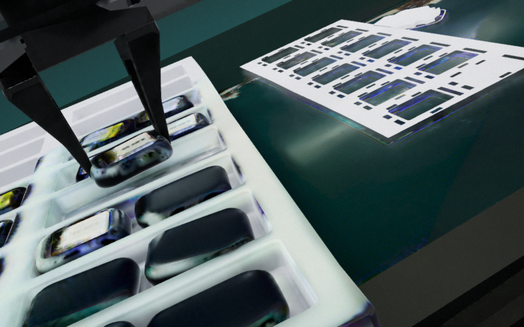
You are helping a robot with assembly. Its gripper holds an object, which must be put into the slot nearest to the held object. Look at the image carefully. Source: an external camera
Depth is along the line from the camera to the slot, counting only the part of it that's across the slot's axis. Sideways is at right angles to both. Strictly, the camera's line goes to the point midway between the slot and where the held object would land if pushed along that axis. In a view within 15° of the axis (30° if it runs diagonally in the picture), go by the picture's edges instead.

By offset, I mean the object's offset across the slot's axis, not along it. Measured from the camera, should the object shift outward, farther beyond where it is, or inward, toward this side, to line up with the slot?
Inward

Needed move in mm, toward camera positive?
3.5 mm

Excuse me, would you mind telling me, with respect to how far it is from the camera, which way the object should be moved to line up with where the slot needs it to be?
Nearer the camera

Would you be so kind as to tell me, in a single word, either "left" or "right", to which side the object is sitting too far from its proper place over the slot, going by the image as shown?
right

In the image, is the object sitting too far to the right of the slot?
Yes
